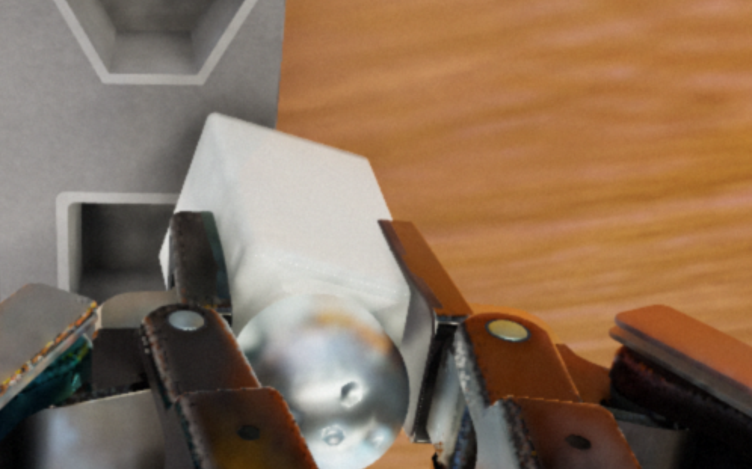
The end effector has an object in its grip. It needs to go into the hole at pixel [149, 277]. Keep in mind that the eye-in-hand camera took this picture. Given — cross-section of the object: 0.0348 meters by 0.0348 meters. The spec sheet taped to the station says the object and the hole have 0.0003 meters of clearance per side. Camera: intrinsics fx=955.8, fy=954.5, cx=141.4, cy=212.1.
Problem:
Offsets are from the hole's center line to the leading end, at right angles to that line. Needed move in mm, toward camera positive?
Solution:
-15 mm
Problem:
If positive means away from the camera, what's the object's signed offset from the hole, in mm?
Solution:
-15 mm
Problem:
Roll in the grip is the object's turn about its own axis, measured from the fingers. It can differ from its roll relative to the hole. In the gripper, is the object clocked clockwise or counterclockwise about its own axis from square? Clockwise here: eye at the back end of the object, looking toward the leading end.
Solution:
clockwise
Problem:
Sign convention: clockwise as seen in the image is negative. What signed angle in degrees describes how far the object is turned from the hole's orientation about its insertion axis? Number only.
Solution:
-16
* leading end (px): [261, 208]
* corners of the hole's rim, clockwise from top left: [67, 202], [234, 205], [225, 348], [70, 345]
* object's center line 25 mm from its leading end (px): [277, 260]
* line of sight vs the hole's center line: 28 degrees
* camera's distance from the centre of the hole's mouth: 21.1 cm
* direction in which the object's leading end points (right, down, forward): [-0.01, -0.39, 0.92]
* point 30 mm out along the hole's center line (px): [148, 350]
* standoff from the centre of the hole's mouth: 2 mm
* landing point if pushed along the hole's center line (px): [260, 203]
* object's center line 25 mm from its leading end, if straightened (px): [274, 262]
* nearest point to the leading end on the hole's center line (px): [149, 282]
